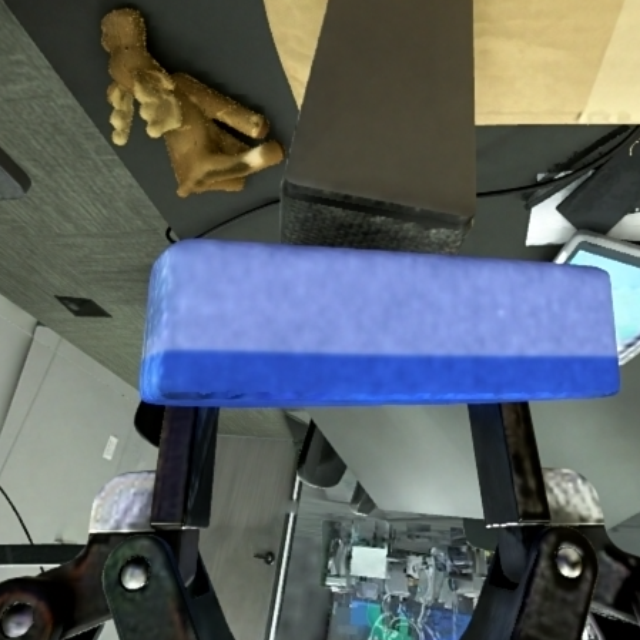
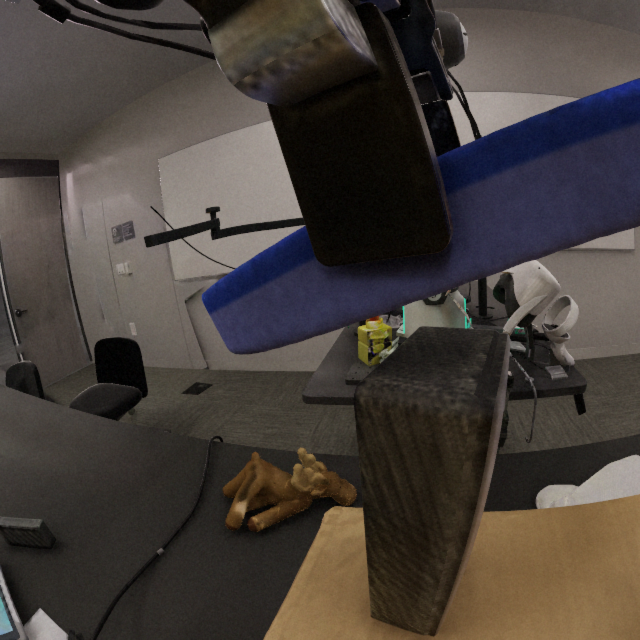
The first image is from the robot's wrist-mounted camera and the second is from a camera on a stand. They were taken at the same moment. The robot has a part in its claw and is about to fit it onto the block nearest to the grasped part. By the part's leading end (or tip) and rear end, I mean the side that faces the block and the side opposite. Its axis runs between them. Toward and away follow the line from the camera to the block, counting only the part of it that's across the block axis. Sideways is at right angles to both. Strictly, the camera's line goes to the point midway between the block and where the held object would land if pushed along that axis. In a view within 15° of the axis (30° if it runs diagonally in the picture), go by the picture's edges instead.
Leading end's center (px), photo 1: (351, 320)
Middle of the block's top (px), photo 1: (369, 241)
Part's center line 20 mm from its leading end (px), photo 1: (351, 403)
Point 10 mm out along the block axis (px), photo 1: (366, 272)
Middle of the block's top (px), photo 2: (447, 351)
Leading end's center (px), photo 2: (444, 256)
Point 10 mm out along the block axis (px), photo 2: (447, 315)
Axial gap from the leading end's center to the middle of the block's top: 24.6 mm
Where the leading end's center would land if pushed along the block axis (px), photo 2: (447, 348)
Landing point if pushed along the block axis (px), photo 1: (362, 241)

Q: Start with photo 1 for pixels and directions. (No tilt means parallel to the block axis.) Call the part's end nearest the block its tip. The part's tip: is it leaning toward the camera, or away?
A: toward

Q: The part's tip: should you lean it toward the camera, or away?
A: away

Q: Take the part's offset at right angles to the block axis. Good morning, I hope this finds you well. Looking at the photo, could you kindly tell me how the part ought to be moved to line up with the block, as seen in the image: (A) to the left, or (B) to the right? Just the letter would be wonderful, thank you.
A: B

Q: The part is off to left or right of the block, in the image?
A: Left

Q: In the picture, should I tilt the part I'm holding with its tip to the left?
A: No

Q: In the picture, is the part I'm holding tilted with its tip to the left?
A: Yes

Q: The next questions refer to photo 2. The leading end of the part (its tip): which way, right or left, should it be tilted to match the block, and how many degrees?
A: Left, 18.9°

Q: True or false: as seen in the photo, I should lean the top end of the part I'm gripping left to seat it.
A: False
